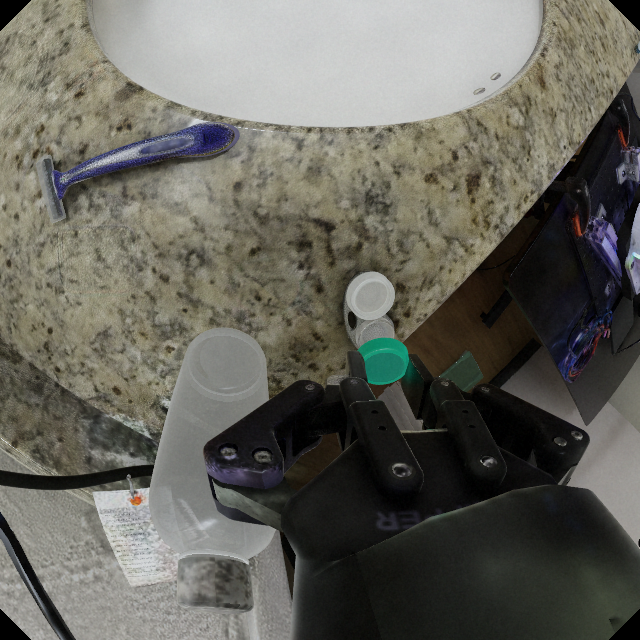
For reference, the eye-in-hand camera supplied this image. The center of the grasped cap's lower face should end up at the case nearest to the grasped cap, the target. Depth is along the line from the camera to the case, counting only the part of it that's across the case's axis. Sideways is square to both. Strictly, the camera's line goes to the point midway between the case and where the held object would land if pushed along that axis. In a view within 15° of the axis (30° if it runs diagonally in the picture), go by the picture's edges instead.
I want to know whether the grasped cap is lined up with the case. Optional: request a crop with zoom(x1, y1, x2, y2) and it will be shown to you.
zoom(290, 270, 440, 420)
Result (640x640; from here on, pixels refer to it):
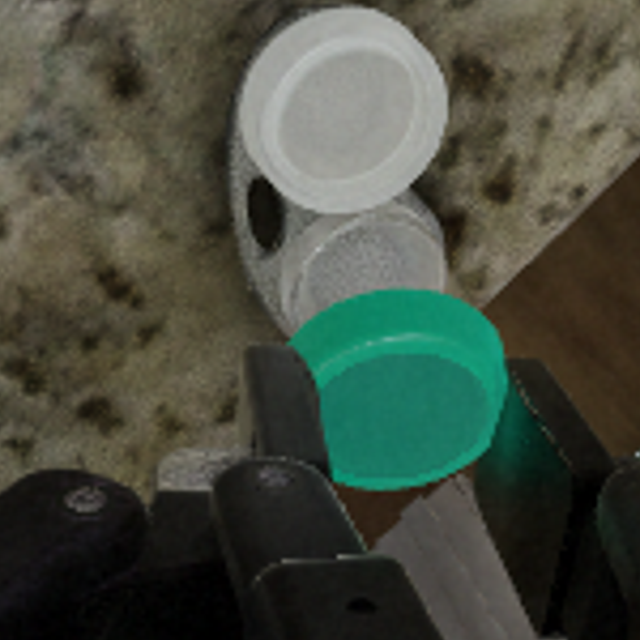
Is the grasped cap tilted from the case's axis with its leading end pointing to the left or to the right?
Right
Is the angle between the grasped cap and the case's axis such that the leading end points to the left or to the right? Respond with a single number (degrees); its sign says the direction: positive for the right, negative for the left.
+17
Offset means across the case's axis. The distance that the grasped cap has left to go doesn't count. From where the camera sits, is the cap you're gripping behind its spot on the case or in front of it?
In front
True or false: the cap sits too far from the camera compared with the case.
False
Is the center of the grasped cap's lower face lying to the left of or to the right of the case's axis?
Left
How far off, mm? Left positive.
4.4 mm
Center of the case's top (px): (370, 290)
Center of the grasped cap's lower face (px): (390, 373)
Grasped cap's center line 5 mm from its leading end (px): (394, 399)
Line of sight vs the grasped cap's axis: 46°
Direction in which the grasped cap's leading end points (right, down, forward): [0.04, -0.62, 0.79]
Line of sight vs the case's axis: 39°
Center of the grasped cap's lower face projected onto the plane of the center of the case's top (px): (308, 248)
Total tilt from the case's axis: 17°
